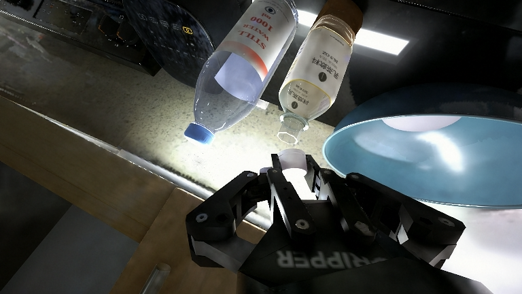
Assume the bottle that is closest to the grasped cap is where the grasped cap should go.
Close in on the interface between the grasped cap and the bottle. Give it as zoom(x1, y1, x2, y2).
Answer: zoom(230, 90, 330, 190)
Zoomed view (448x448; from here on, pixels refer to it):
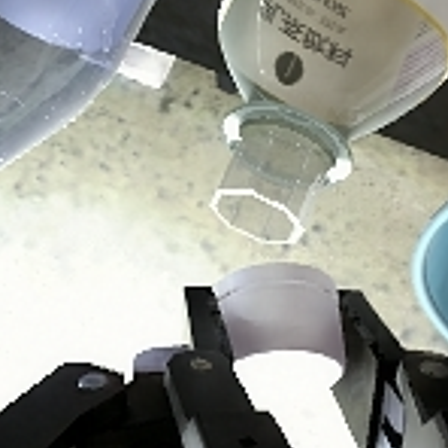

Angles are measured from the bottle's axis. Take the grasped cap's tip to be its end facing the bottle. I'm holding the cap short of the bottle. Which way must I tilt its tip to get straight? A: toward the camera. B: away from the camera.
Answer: A

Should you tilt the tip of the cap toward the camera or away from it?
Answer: toward

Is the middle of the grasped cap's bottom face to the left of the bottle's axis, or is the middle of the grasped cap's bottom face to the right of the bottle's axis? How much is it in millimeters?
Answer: right, 10 mm

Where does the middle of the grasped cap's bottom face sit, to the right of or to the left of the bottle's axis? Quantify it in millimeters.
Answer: right, 10 mm

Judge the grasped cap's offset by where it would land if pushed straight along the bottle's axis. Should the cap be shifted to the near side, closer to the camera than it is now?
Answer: Yes

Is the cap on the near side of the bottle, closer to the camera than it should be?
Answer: No
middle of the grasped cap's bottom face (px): (272, 295)
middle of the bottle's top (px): (255, 217)
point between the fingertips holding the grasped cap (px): (267, 327)
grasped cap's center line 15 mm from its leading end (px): (277, 355)
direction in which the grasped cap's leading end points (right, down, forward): [0.01, -0.84, 0.54]
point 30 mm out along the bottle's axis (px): (207, 330)

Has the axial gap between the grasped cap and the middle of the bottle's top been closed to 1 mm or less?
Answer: no
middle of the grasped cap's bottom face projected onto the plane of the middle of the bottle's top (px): (294, 238)
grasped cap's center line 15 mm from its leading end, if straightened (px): (248, 354)
